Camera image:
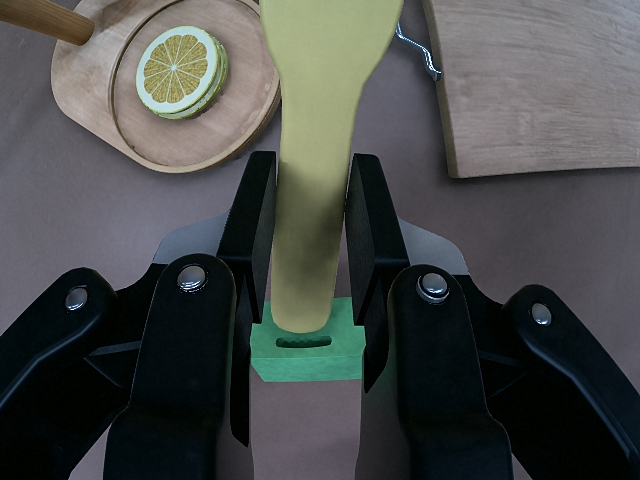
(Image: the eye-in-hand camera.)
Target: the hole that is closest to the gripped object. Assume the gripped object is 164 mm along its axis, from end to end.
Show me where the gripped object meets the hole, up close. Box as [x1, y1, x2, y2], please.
[160, 160, 360, 360]
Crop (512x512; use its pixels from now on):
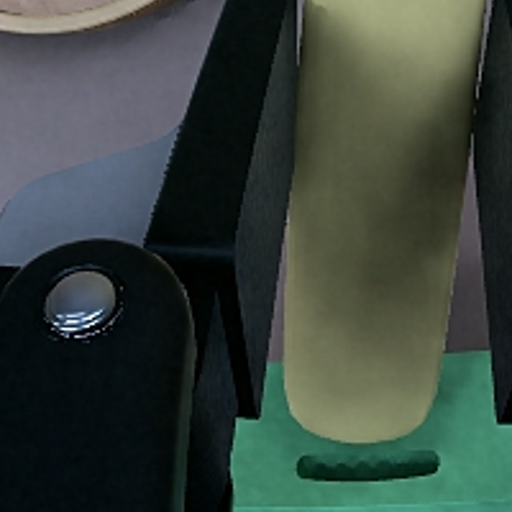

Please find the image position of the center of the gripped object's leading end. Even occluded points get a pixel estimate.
(356, 437)

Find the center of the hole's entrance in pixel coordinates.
(366, 467)

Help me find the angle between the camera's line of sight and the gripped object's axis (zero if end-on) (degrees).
27.7°

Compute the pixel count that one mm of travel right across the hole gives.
5.7

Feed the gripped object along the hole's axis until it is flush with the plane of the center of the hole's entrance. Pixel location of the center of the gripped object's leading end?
(358, 443)

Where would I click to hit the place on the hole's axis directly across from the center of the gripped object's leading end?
(364, 460)

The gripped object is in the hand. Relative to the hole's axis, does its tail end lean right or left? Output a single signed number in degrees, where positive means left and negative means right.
-10.3

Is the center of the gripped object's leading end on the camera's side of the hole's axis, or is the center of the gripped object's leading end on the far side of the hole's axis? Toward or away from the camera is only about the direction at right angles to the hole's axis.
far side

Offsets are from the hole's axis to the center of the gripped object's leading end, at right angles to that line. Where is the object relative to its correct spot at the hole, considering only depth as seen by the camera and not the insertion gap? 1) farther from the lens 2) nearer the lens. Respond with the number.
1

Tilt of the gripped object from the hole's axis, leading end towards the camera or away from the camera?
away

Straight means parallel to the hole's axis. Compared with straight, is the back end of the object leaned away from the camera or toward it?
Toward the camera
